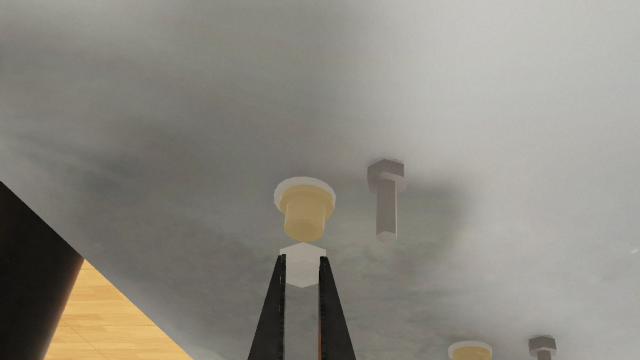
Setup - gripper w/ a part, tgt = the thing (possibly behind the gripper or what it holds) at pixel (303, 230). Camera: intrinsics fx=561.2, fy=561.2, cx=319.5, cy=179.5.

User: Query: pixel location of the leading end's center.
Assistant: [302, 256]
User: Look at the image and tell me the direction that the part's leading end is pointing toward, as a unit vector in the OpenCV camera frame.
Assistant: [-0.01, -0.76, 0.65]
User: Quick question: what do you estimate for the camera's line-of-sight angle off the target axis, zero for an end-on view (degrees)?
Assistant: 56 deg
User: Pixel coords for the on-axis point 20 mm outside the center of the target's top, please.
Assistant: [295, 303]
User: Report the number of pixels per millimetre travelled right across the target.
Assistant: 4.0
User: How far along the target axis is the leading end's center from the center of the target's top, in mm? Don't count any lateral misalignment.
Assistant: 4.4 mm
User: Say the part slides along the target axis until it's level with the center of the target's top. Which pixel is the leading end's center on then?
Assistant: [304, 242]
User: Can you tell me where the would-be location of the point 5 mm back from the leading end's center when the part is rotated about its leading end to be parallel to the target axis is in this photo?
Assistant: [300, 274]
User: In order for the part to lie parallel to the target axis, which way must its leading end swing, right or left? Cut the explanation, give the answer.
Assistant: Right
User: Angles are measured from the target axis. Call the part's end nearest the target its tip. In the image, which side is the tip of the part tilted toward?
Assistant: Left
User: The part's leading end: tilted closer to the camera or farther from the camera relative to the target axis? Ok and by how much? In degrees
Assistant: Farther, 2 deg
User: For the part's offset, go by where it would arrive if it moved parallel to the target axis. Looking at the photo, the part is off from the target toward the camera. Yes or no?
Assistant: No
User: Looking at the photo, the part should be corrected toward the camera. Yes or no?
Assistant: Yes
